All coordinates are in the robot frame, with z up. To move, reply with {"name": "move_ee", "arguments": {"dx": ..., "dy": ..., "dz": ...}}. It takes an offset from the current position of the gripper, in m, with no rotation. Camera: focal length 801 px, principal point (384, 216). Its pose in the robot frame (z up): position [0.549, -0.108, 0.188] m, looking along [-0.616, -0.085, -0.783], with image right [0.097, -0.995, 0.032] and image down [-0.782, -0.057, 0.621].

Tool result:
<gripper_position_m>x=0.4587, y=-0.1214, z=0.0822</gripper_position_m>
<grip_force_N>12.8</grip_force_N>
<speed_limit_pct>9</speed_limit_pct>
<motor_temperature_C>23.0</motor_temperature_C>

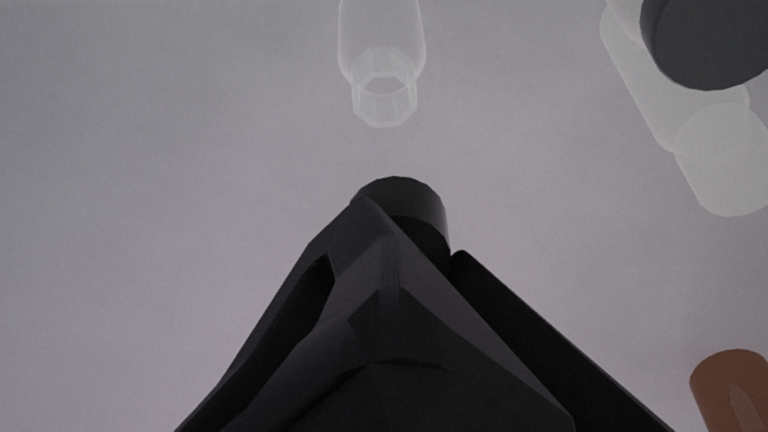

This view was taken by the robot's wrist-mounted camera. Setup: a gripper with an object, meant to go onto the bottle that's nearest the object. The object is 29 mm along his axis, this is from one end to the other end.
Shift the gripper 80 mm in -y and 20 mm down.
{"name": "move_ee", "arguments": {"dx": 0.0000, "dy": -0.0800, "dz": -0.0200}}
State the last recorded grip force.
12.8 N
